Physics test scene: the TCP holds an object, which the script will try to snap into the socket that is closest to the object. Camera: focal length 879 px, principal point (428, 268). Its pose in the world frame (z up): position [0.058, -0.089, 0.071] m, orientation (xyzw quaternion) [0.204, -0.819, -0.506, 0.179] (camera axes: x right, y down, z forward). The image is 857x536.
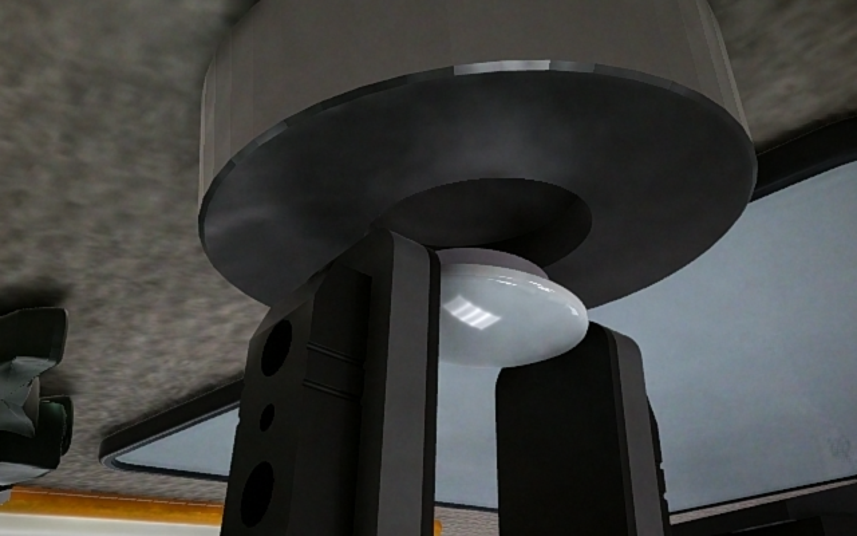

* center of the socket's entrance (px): (477, 237)
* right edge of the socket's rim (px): (592, 223)
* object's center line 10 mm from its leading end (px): (471, 351)
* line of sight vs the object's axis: 65°
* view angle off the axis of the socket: 63°
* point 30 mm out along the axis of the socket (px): (505, 462)
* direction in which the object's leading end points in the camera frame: [0.10, -0.90, 0.43]
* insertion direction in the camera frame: [-0.09, -0.90, 0.42]
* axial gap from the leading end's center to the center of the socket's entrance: 0.005 m
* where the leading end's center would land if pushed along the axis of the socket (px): (473, 249)
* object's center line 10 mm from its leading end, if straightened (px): (485, 351)
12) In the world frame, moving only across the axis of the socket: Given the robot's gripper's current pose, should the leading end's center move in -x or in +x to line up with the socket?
+x
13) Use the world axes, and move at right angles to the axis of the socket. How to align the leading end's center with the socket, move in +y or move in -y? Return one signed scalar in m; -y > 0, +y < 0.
0.003
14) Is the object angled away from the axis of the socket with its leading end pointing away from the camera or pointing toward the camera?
away
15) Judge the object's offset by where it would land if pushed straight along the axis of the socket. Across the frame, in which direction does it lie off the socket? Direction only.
left
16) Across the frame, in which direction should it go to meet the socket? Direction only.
right
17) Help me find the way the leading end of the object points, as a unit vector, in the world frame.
[-0.16, -0.08, -0.98]
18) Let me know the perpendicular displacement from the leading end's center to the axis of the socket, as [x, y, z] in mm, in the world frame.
[1.5, -3.2, 0.0]
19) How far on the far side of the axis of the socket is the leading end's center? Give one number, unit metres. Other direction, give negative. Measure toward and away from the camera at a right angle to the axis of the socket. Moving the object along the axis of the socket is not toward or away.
0.003
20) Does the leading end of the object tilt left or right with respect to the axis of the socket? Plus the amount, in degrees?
right, 10°
